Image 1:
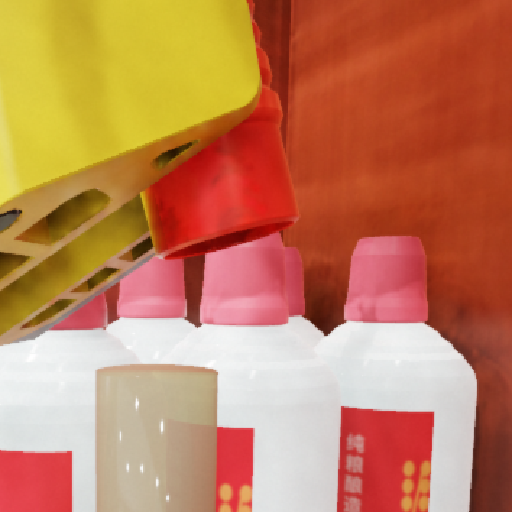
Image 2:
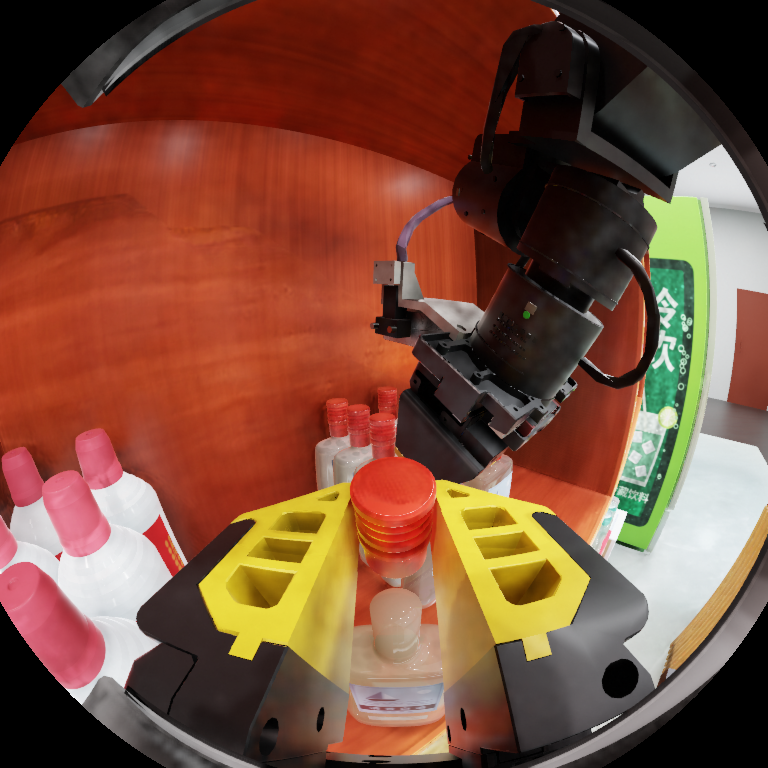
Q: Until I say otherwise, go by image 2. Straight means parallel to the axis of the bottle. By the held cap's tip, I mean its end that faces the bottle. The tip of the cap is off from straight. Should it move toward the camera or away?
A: toward
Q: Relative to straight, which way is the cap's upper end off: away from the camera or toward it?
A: Its upper end is off toward the camera.
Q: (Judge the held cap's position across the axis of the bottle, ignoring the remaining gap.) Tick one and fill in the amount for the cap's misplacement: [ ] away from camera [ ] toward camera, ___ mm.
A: Away from camera, 10 mm
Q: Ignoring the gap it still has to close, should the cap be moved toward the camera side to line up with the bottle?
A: Yes
